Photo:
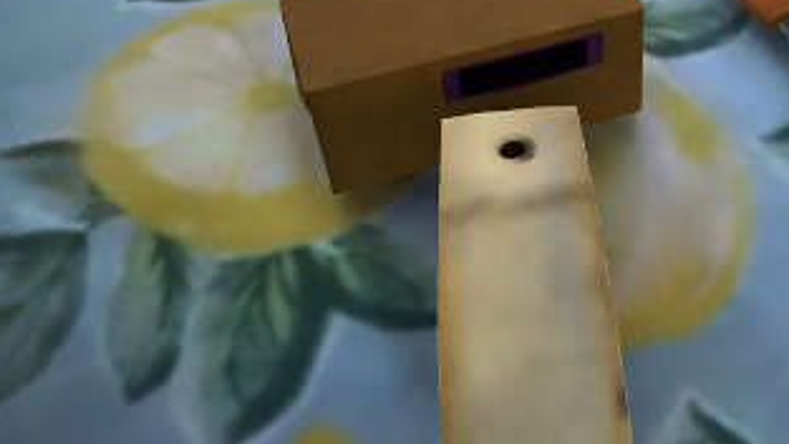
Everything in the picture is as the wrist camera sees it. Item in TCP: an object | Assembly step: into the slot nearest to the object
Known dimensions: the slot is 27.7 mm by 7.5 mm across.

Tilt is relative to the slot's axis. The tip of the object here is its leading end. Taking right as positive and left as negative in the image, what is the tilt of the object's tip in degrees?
11°

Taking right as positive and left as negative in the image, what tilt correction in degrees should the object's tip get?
-11°

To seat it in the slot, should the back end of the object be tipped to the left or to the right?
right

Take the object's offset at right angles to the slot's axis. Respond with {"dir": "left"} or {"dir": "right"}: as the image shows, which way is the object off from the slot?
{"dir": "left"}

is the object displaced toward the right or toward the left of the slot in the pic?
toward the left

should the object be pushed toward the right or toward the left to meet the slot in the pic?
toward the right

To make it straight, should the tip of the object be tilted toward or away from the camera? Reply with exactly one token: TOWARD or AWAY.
TOWARD

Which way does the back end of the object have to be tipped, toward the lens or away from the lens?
Away from the lens
